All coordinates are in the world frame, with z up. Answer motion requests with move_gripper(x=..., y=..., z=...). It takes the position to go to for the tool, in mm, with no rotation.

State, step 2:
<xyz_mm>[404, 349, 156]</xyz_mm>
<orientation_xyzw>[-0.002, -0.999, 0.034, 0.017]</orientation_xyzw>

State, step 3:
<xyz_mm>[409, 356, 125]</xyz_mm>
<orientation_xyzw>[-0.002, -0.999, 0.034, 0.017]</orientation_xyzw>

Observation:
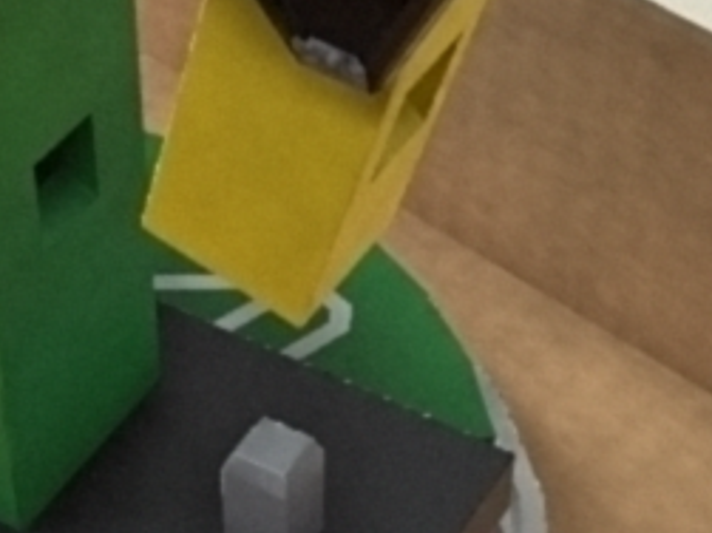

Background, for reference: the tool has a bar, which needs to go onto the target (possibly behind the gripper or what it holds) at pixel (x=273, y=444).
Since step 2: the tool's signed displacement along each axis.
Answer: [5, 7, -31]

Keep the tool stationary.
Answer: move_gripper(x=409, y=356, z=125)

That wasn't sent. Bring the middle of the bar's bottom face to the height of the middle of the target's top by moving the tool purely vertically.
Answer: move_gripper(x=409, y=356, z=100)

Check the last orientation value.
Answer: [-0.002, -0.999, 0.034, 0.017]
